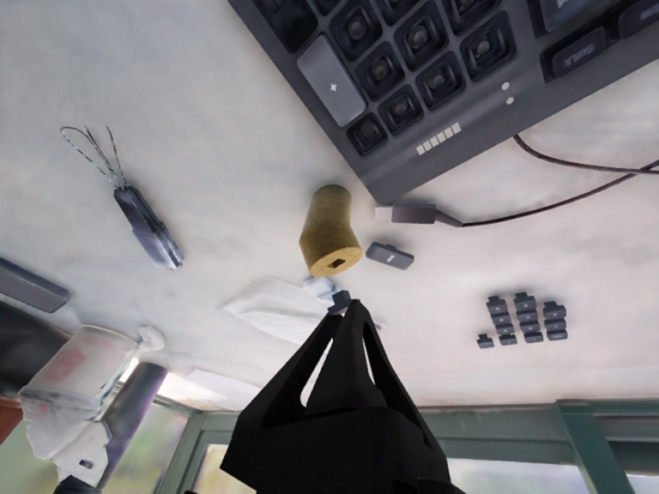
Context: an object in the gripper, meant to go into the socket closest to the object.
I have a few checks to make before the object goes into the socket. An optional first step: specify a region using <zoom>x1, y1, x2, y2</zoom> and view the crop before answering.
<zoom>280, 230, 380, 330</zoom>
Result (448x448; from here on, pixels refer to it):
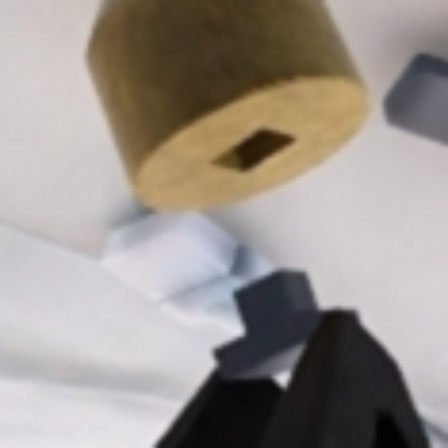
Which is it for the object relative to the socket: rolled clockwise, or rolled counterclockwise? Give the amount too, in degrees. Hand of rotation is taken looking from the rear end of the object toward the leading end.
Unclear from this view: probably between 24° clockwise and 6° counterclockwise. A closer look or another angle would help.
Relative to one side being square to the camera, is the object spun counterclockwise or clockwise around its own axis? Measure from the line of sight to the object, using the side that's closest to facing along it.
Counterclockwise
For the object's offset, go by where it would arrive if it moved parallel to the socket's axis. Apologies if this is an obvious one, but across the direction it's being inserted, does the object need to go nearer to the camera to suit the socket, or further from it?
nearer
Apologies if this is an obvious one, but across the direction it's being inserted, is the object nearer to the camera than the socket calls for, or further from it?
further
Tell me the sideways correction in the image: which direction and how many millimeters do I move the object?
Right, 5.0 mm
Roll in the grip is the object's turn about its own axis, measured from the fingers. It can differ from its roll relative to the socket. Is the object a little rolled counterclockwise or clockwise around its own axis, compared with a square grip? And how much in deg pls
Unclear from this view: probably between 25° clockwise and 5° counterclockwise. I'd look again from closer, or from another side.
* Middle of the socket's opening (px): (254, 150)
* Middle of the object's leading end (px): (269, 281)
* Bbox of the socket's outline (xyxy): [207, 127, 299, 172]
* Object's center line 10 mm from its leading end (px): (292, 349)
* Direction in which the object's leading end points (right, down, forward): [-0.31, -0.87, 0.38]
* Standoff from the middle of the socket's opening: 13.3 mm
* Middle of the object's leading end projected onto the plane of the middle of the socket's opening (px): (236, 199)
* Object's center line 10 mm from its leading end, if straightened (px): (295, 347)
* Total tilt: 5°
